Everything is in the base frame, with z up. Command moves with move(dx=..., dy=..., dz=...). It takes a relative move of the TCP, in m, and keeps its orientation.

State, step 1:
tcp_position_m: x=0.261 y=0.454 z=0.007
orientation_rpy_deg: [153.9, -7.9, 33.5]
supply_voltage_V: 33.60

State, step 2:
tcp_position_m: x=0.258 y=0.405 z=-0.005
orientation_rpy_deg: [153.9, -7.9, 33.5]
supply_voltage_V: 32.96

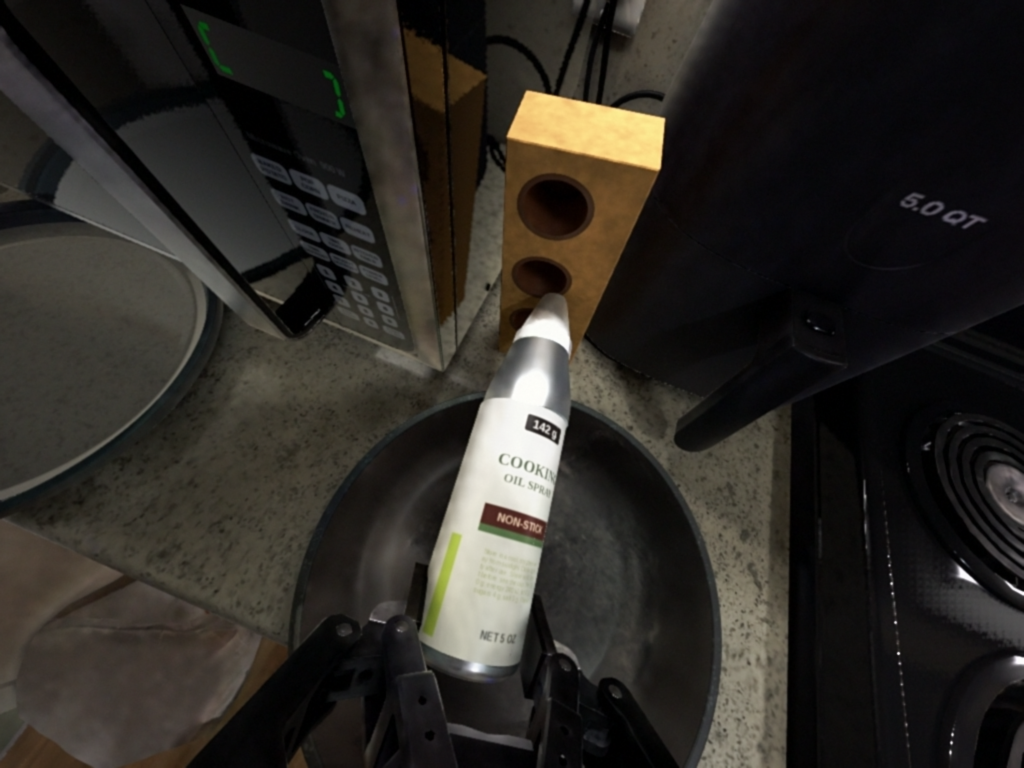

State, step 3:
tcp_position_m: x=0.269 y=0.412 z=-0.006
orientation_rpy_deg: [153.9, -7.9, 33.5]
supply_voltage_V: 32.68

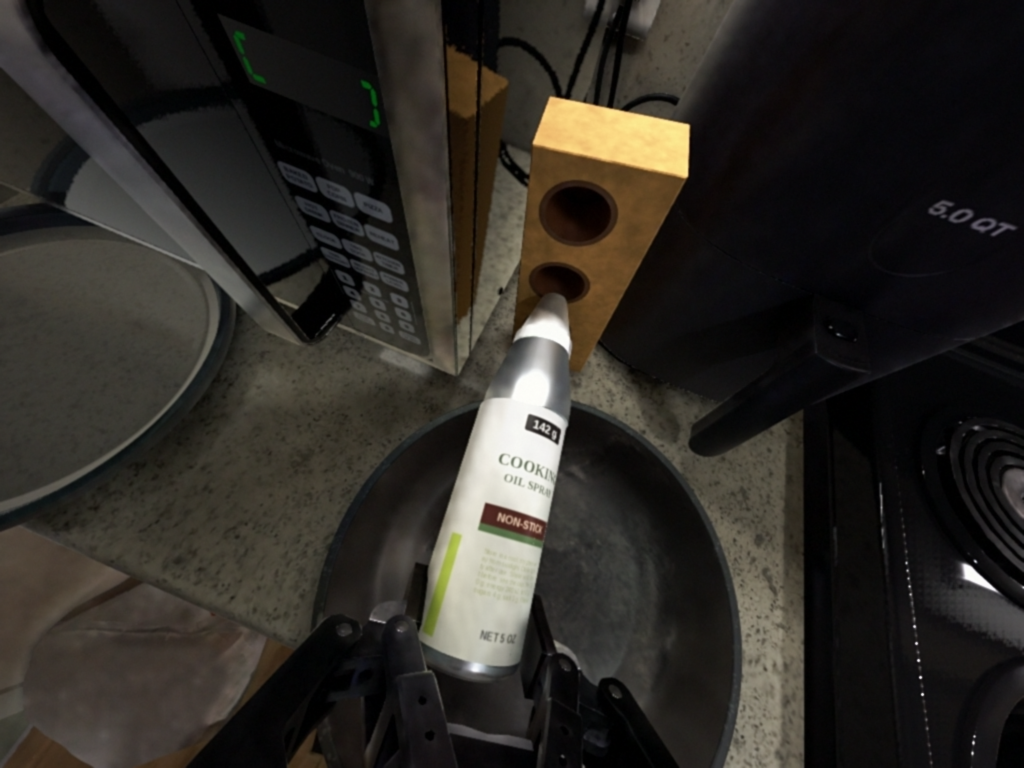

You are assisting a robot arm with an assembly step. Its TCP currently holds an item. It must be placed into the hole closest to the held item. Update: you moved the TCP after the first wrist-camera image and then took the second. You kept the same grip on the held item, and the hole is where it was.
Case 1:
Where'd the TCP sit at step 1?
x=0.261 y=0.454 z=0.007

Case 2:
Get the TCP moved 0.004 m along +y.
move(dx=0.000, dy=0.004, dz=0.000)
